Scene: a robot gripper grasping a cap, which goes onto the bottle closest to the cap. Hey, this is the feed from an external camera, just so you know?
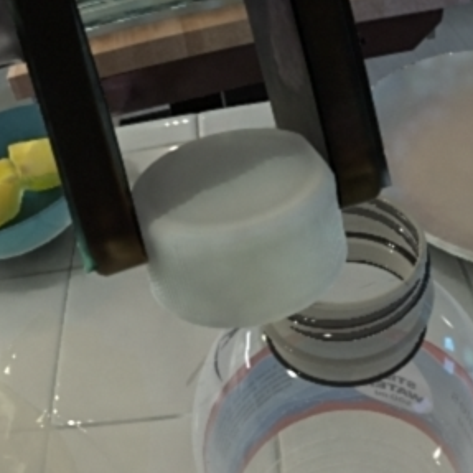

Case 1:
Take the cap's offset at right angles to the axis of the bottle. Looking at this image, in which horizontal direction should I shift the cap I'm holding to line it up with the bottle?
To the right.
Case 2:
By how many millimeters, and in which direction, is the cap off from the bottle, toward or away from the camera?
6.1 mm toward the camera
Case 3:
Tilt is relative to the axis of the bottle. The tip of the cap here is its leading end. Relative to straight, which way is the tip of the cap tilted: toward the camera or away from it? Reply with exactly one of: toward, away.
toward
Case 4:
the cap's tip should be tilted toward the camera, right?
no
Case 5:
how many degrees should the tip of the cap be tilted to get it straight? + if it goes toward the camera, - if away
-7.5°
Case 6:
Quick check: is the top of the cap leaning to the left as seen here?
Yes.
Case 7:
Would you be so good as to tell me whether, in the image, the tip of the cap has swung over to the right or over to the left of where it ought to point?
It has swung 2.1° over to the right.
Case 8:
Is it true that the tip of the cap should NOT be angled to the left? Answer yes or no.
no
